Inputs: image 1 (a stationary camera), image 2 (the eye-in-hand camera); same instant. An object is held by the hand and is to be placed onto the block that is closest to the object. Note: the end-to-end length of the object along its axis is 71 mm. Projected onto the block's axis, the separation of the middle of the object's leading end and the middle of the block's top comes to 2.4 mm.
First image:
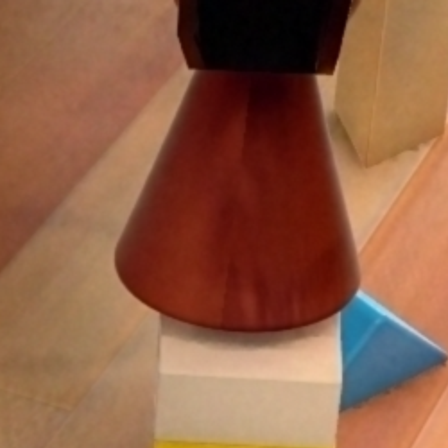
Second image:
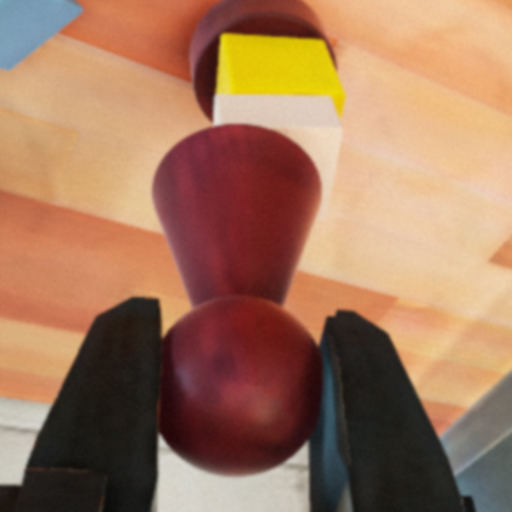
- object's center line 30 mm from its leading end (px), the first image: (253, 104)
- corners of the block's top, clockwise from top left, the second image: (219, 126), (345, 127), (327, 222), (214, 224)
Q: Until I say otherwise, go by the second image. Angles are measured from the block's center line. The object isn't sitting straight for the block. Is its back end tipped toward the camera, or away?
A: Toward
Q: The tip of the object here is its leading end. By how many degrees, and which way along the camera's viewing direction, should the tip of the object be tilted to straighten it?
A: 1.5° toward the camera
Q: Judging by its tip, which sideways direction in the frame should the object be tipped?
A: Left
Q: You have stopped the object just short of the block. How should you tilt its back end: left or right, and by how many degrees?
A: Right, 5.6°
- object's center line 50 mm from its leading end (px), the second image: (239, 362)
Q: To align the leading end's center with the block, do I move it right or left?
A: right
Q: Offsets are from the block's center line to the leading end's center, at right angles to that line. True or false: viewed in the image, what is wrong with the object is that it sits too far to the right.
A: False
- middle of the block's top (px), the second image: (277, 178)
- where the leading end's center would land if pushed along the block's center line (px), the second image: (236, 186)
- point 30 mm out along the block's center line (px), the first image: (266, 162)
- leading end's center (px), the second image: (237, 192)
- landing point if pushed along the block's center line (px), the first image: (236, 285)
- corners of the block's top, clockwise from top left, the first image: (162, 262), (339, 274), (344, 382), (156, 371)
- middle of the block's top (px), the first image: (251, 321)
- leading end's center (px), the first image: (237, 272)
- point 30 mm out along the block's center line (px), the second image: (298, 266)
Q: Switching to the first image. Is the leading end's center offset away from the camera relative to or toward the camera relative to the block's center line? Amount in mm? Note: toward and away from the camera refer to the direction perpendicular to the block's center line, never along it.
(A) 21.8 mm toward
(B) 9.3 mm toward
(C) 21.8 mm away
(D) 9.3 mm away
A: D
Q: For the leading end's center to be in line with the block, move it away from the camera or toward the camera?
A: toward
